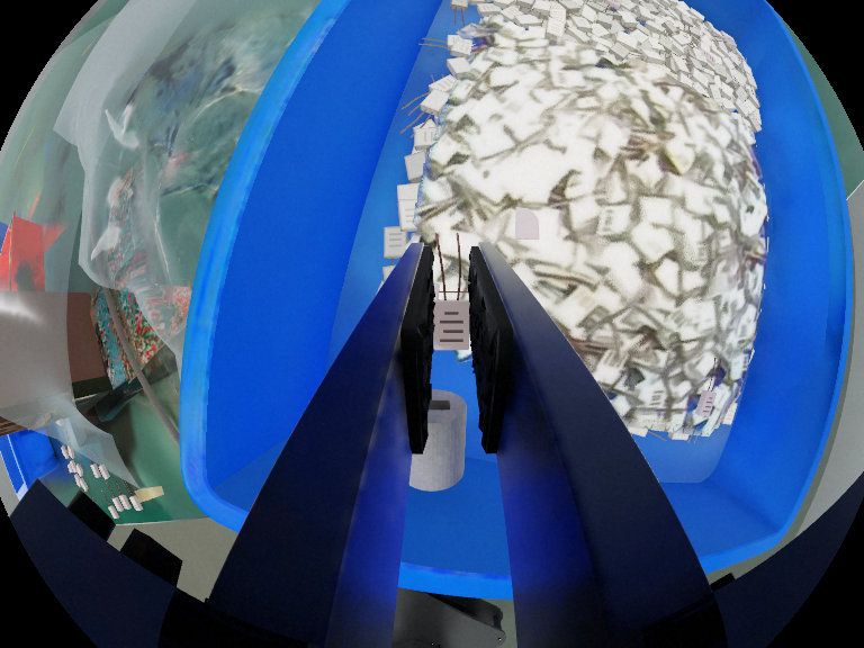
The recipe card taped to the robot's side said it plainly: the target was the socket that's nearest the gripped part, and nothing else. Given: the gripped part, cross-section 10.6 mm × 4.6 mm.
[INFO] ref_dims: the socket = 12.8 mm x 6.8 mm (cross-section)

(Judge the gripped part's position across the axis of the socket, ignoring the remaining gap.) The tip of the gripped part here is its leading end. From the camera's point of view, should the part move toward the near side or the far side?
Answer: Toward the far side.

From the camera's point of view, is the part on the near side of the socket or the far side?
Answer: The near side.

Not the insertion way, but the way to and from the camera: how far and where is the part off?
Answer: 2.8 mm too close to the camera

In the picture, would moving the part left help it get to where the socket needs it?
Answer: Yes
